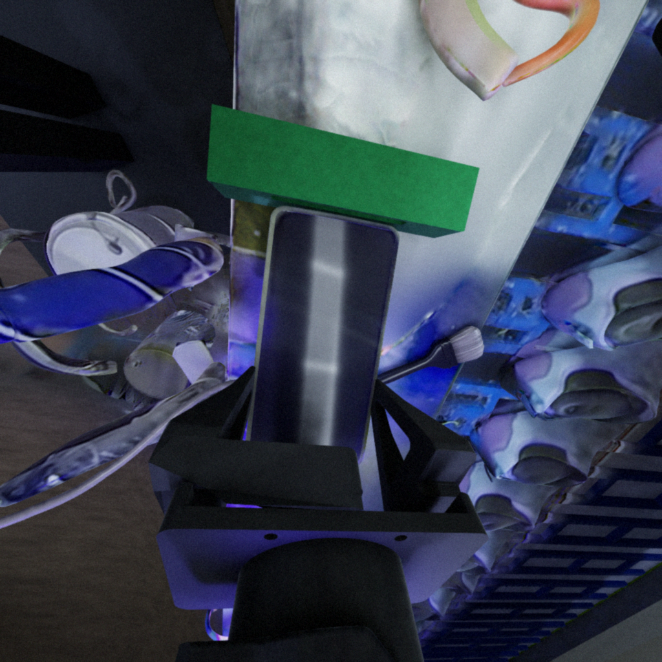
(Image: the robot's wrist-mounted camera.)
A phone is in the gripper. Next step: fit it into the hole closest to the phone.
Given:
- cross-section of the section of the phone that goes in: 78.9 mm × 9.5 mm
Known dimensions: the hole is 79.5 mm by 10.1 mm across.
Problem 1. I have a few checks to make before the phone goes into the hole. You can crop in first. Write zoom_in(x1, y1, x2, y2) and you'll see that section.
zoom_in(110, 120, 520, 530)
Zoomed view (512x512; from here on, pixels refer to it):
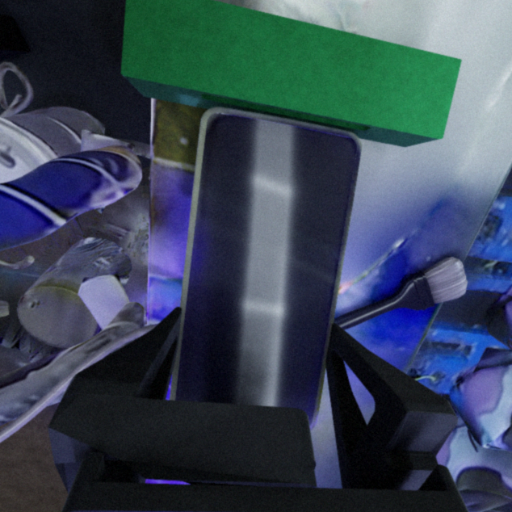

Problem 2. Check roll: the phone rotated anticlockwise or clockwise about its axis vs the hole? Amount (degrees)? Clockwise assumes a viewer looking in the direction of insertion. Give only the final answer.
clockwise, 1°

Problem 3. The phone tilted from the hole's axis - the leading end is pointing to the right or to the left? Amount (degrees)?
left, 1°

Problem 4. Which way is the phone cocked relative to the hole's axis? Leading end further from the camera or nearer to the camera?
further

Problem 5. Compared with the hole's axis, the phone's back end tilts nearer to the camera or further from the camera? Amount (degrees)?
nearer, 4°

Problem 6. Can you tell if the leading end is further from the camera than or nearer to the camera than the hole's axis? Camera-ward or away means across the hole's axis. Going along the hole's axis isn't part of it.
further

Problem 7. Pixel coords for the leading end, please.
(285,120)

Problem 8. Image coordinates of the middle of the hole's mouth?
(287,113)

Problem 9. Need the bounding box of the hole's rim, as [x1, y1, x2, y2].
[199, 93, 371, 130]

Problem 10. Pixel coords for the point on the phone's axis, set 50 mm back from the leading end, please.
(271,223)

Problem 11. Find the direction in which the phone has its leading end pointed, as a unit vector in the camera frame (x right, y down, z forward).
[0.14, -0.98, -0.13]

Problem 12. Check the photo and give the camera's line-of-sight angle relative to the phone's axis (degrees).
75°

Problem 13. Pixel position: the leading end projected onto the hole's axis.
(286,117)
